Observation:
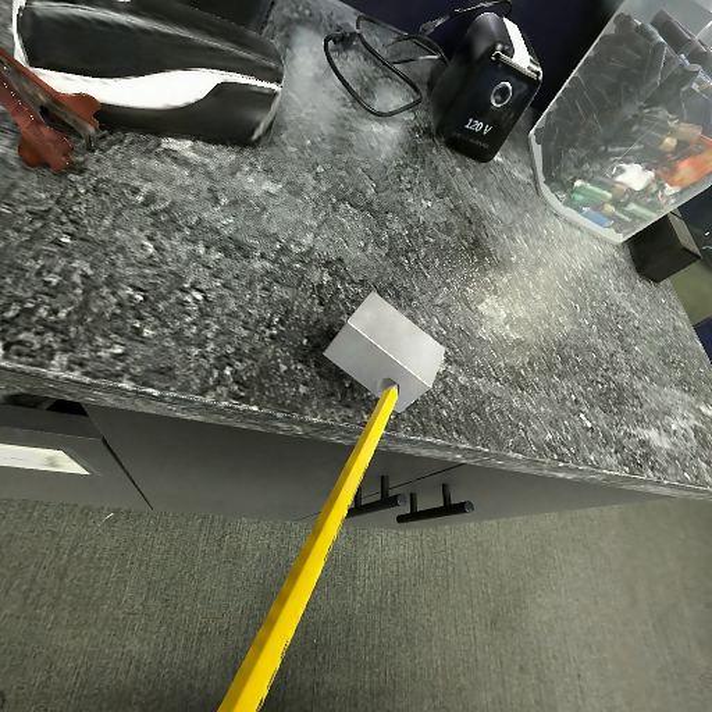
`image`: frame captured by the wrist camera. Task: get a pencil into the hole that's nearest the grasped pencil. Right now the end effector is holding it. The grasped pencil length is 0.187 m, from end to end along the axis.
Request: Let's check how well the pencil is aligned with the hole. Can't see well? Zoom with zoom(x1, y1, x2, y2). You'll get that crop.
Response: zoom(340, 310, 480, 450)
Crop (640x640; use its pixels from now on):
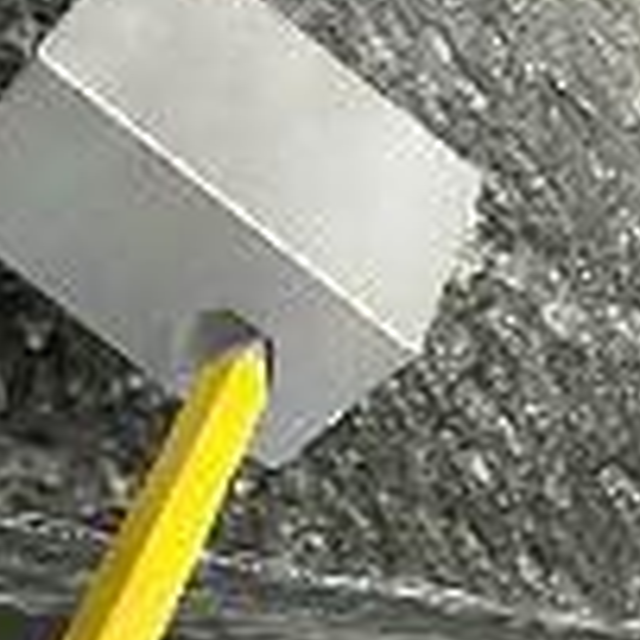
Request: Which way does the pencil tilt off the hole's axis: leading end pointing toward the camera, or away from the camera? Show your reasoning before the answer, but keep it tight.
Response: If it were straight, the pencil would be seen about 42° from end-on
It's seen about 32° from end-on
Its rear end leans 42 - 32 = 10° toward the camera, so its leading end points away from the camera
Answer: Away
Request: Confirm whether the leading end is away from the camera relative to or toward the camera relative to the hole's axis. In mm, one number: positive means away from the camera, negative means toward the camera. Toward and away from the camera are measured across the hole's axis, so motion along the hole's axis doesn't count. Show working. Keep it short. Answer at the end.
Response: Leading end at (256, 338), hole at (222, 353)
Gap along the axis ≈ 2.0 mm
Pushed straight in, it lands at (262, 327)
Its miss has a component of 40.7 px toward the camera
Scale that way ≈ 6.36 px/mm
Offset = 40.7 / 6.36 = 6.4 mm
Answer: -6.4
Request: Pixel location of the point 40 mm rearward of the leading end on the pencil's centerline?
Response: (157, 544)
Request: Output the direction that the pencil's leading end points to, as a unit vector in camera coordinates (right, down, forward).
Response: [0.32, -0.41, 0.85]
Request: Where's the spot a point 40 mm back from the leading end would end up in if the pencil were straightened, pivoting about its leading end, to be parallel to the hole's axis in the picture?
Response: (131, 592)
